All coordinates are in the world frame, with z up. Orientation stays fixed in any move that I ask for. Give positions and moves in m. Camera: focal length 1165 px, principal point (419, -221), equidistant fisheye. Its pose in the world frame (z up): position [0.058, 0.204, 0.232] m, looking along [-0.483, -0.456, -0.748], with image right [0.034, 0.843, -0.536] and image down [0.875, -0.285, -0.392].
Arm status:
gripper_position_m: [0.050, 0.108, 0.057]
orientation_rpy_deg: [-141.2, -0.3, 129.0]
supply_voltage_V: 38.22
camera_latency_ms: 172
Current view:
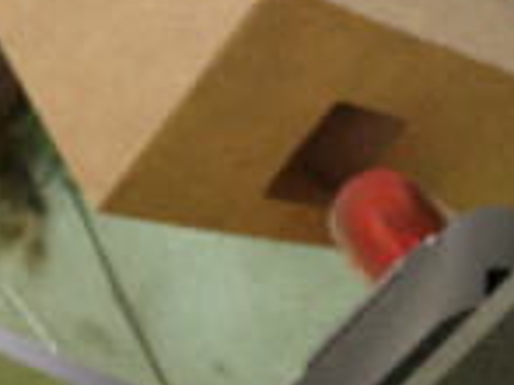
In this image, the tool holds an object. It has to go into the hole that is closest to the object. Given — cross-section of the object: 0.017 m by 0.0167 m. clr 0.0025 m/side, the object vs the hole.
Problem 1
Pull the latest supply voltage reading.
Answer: 38.22 V

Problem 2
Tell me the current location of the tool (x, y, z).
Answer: [0.050, 0.108, 0.057]
